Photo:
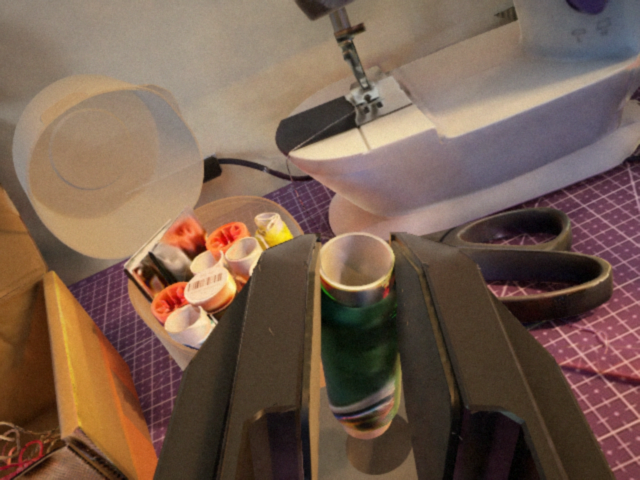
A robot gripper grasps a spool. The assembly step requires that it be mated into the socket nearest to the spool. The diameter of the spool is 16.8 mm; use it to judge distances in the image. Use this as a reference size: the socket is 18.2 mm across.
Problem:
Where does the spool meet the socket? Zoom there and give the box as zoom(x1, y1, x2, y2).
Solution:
zoom(140, 120, 500, 480)
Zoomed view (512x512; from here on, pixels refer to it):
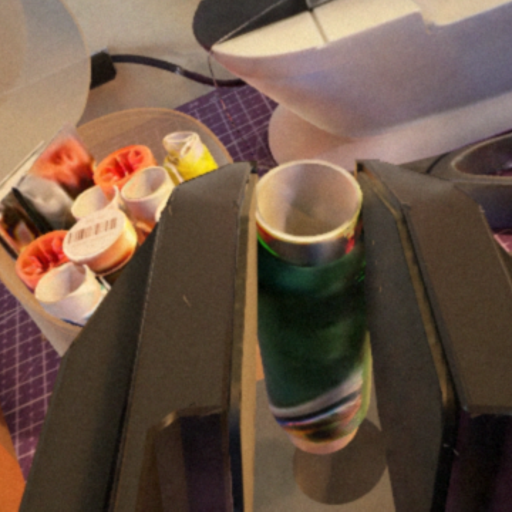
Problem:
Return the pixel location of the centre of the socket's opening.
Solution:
(339, 457)
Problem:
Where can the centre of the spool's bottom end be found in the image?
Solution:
(320, 416)
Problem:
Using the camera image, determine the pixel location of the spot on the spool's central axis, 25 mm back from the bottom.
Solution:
(315, 337)
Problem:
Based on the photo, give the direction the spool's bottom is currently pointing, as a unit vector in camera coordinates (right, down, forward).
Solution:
[0.09, 0.69, 0.72]
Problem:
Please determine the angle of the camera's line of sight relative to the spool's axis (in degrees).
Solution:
27
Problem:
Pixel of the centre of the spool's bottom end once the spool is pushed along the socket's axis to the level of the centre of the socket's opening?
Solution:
(345, 467)
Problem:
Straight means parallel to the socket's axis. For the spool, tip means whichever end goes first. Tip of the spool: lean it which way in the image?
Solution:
Right
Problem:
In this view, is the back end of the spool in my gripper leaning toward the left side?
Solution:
No
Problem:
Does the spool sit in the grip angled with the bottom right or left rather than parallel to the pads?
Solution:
right
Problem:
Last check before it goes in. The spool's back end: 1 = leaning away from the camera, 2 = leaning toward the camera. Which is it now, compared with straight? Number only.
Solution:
2
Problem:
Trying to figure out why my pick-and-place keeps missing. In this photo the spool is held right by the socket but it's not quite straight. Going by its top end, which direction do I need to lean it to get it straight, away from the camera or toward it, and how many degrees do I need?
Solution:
Away from the camera, 14°
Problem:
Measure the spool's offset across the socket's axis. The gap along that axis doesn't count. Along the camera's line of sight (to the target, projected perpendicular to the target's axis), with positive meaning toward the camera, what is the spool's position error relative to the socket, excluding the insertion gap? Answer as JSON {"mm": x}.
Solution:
{"mm": 2.3}
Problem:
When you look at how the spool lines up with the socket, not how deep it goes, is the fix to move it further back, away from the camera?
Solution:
Yes
